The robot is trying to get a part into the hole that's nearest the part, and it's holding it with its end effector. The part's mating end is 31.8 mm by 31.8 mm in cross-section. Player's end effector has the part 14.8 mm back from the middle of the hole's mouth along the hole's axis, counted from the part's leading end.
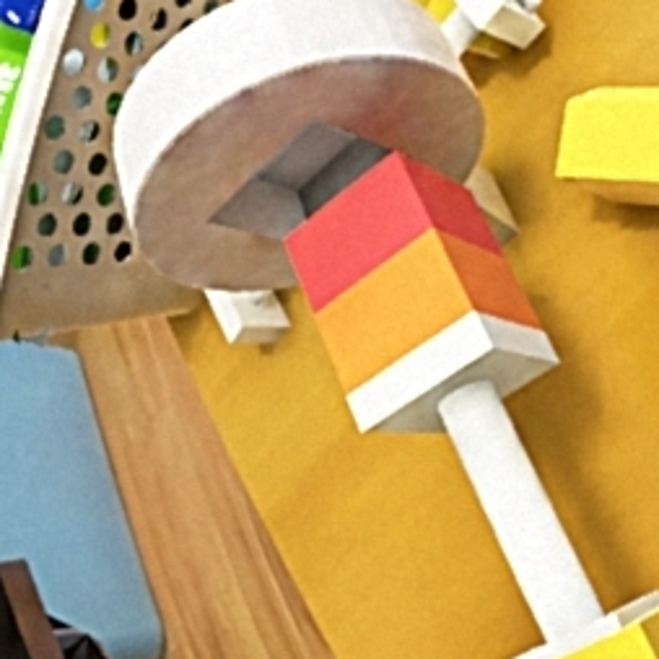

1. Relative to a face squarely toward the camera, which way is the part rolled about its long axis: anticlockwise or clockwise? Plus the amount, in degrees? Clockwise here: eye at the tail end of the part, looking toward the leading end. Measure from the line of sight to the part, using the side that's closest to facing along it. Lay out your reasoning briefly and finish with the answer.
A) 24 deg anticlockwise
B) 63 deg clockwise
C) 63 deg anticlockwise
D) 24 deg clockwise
Across its leading end, its midline runs from (328, 253) to (436, 172)
Square to the camera, that would run from (315, 244) to (446, 183)
So it's rolled about 24° anticlockwise
Answer: A
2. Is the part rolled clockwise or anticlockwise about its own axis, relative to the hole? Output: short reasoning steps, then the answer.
Across its leading end, its midline runs from (328, 253) to (436, 172)
Matched to the hole, that would run from (332, 254) to (432, 170)
So it's rolled about 5° clockwise
Answer: clockwise
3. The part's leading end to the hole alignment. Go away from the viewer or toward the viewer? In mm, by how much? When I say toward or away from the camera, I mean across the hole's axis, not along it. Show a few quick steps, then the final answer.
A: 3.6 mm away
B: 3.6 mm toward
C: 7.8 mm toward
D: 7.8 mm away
Leading end at (380, 213), hole at (315, 190)
Gap along the axis ≈ 14.8 mm
Pushed straight in, it lands at (359, 162)
Its miss has a component of 8.6 px toward the viewer
Scale that way ≈ 2.4 px/mm
Offset = 8.6 / 2.4 = 3.6 mm
Answer: A
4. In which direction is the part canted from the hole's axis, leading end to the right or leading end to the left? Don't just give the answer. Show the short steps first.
Leading end at (380, 213)
50 mm back along its center line: (473, 412)
If it were straight, that would be at (465, 413)
The difference has a component of 7.1 px to the right
At about 4.98 px/mm, that's 7.1 / 4.98 = 1.4 mm
Its tail end leans asin(1.4 / 50) = 2° that way, so its leading end points to the left
Answer: left
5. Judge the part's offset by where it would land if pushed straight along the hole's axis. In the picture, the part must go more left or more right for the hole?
More left
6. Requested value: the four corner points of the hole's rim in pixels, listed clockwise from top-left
(205, 222), (312, 117), (420, 161), (317, 249)
